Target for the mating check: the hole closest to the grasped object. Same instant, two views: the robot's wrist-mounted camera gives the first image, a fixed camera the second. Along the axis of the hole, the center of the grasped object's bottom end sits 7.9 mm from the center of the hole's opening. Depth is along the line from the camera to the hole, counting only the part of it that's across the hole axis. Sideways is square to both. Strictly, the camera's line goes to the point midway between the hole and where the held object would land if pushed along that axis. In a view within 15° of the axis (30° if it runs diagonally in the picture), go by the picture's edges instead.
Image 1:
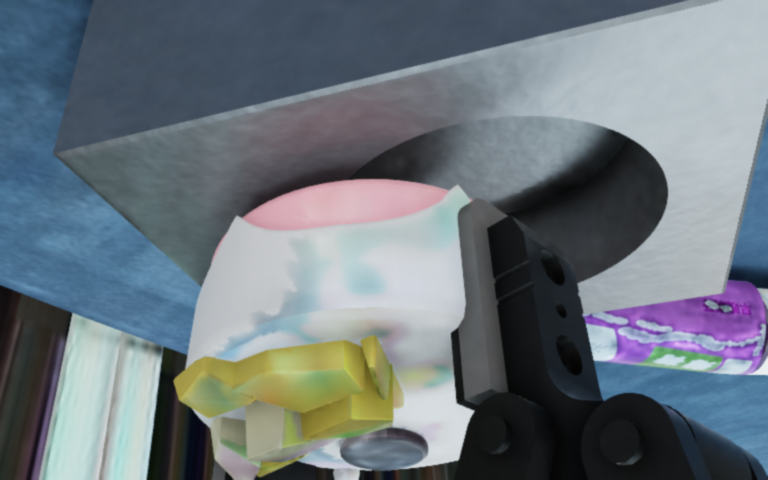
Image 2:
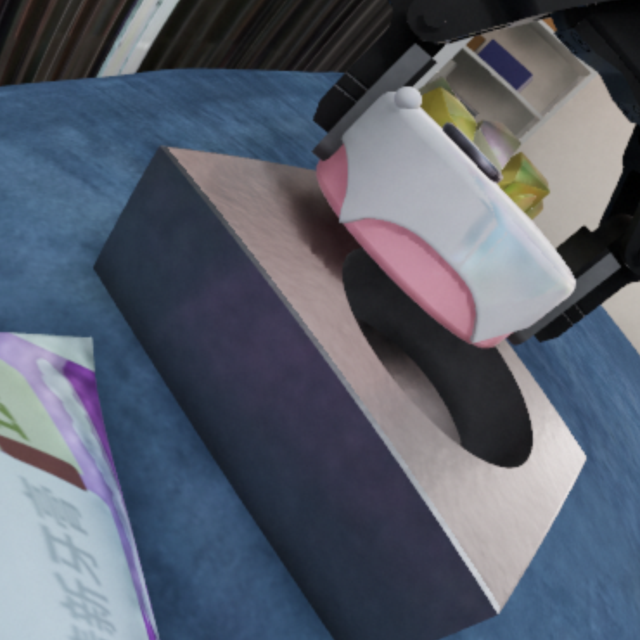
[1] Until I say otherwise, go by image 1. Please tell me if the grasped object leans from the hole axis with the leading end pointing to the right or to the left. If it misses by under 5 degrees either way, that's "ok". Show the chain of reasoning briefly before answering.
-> Leading end at (372, 279)
30 mm back along its center line: (372, 410)
If it were straight, that would be at (376, 415)
The difference has a component of 2.0 px to the left
At about 5.19 px/mm, that's 2.0 / 5.19 = 0.4 mm
Its back end leans asin(0.4 / 30) = 1° that way, so its leading end points to the right
Answer: ok

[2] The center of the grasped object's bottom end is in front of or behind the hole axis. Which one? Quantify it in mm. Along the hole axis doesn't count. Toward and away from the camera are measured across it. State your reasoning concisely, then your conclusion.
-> Image 1: leading end at (372, 279), hole at (493, 228)
Image 2: leading end at (408, 251), hole at (448, 349)
Let g be the gap along the axis, d the offset away from image 1's camera, and s the offset to the right in image 1
s ≈ -26.8 mm
In image 1 it looks 7.3 mm out along the axis: 0.85 g + 0.53 d + 0.05 s = 7.3
In image 2 it looks 9.2 mm out along the axis: 0.93 g - 0.34 d - 0.12 s = 9.2
Solving: g = 7.8 mm, d = 3.8 mm
Answer: behind, 3.8 mm

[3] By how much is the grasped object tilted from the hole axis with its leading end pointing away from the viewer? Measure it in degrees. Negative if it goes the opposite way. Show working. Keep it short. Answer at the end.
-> Leading end at (372, 279)
30 mm back along its center line: (372, 410)
If it were straight, that would be at (376, 415)
The difference has a component of 4.8 px toward the viewer
At about 1.75 px/mm, that's 4.8 / 1.75 = 2.7 mm
Its back end leans asin(2.7 / 30) = 5° that way, so its leading end points away from the viewer
Answer: 5

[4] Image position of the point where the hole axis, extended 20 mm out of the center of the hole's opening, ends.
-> (504, 312)

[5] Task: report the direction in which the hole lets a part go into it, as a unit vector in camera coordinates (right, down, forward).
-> [-0.04, -0.85, 0.53]

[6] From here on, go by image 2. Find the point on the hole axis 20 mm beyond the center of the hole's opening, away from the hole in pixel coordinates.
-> (503, 302)

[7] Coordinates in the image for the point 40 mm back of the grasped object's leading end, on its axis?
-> (517, 153)

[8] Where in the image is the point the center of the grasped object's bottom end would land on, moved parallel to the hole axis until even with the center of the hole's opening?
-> (389, 270)

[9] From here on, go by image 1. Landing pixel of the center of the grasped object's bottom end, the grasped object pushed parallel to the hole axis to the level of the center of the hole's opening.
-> (371, 247)
